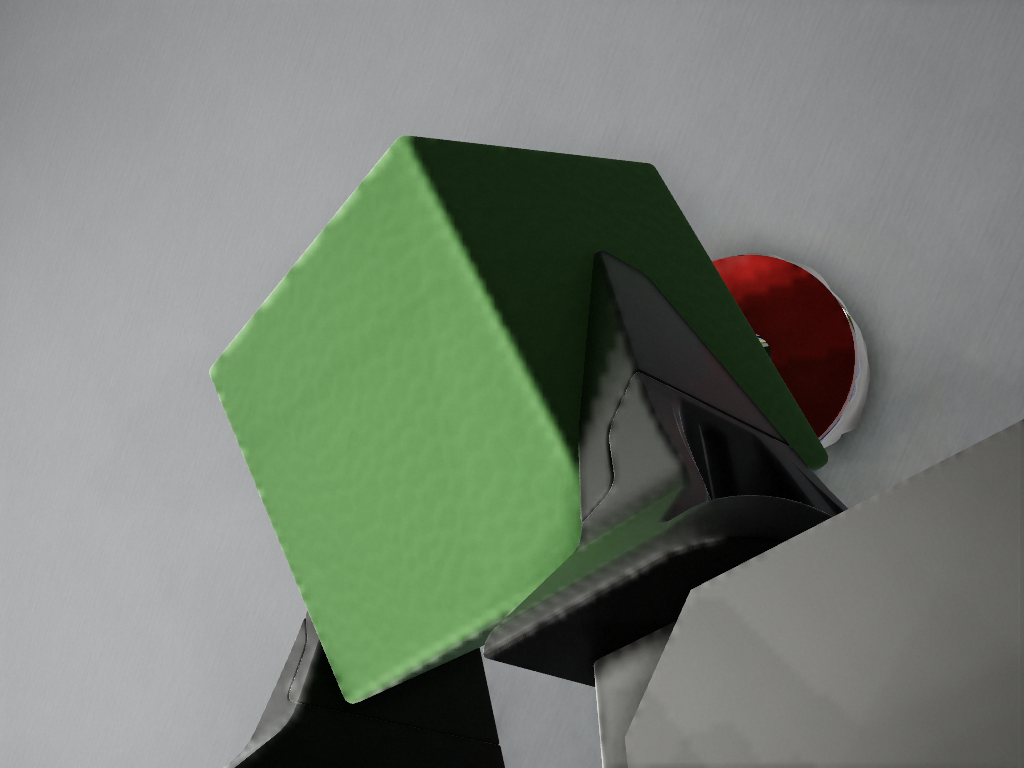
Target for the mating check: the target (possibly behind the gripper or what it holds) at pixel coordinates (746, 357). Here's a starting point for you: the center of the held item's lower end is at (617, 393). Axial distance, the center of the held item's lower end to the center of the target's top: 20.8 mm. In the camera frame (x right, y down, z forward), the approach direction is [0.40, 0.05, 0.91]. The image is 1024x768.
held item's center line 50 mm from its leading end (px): (424, 431)
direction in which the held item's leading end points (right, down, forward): [0.66, -0.11, 0.74]
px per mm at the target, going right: 5.1
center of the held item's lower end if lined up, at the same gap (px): (725, 349)
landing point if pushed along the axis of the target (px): (648, 396)
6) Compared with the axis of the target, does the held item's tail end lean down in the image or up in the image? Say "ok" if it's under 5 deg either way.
down
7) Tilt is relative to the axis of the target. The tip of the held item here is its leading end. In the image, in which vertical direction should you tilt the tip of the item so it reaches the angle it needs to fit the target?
Down
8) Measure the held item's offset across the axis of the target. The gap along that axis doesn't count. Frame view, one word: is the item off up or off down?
down
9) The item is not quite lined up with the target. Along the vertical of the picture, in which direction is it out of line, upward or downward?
Downward
